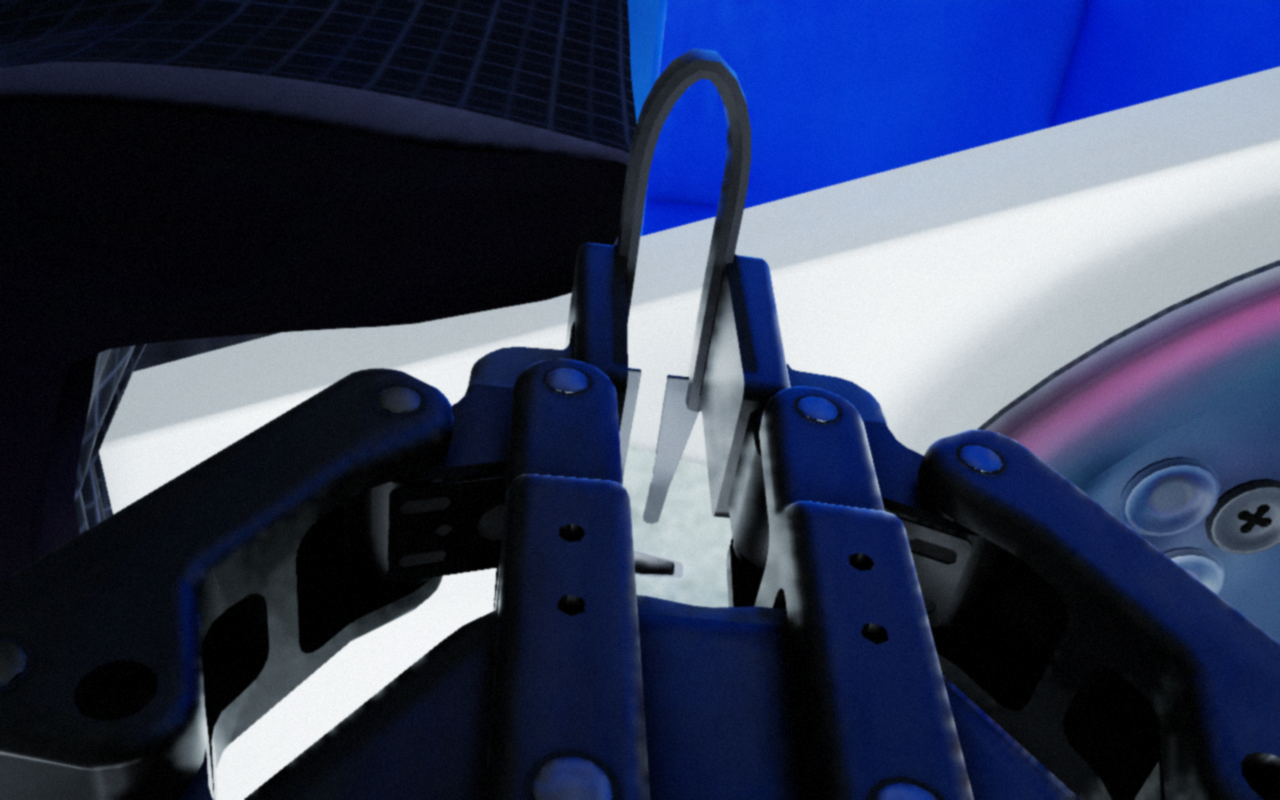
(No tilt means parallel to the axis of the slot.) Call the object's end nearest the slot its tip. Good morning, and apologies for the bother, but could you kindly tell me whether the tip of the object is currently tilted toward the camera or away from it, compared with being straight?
Toward
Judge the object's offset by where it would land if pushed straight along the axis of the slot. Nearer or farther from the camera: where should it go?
farther
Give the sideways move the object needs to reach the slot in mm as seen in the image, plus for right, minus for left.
+1.6 mm
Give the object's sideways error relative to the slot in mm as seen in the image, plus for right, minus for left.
-1.6 mm
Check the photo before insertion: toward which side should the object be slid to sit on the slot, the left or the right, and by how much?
The right, 1.6 mm
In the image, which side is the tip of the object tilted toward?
Right
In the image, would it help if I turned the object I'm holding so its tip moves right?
No
